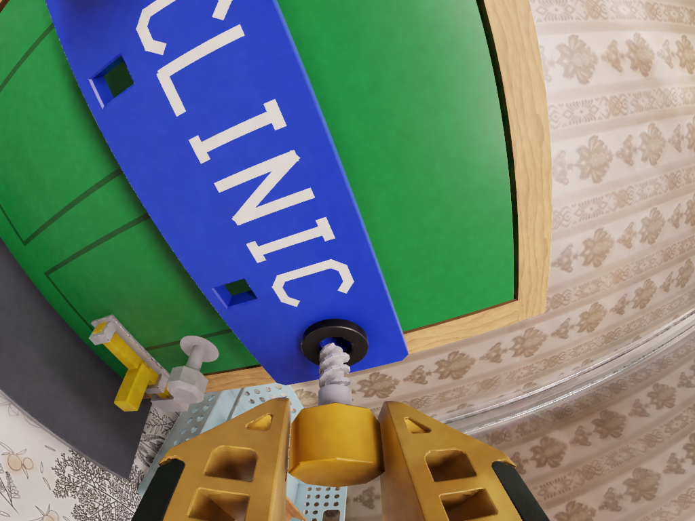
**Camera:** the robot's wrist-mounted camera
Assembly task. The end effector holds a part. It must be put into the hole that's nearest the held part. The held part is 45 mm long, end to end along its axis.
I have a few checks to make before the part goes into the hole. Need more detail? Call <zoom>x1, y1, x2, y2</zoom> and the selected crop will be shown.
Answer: <zoom>260, 320, 410, 470</zoom>
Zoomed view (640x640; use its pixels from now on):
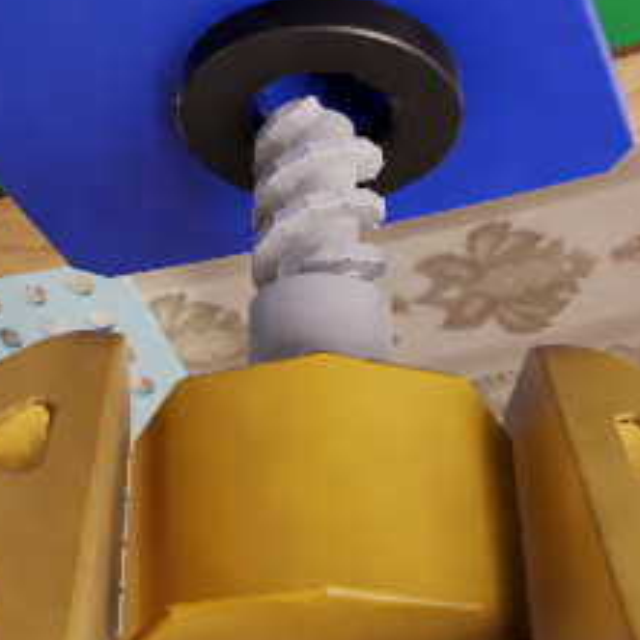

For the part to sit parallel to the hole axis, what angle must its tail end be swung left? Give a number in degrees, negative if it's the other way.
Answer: +1

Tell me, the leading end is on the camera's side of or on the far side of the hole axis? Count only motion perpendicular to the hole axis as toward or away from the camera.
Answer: camera's side

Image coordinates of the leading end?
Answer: (317, 128)

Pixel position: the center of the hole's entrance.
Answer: (320, 124)

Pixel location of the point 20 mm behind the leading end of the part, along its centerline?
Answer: (320, 339)

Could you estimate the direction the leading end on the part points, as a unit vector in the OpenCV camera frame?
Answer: [-0.04, -0.58, 0.82]

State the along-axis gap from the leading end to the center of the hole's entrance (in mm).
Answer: 3

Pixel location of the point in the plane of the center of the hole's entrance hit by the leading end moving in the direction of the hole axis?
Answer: (317, 104)

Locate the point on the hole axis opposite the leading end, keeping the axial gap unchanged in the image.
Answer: (320, 149)

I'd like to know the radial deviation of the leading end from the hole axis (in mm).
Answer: 3
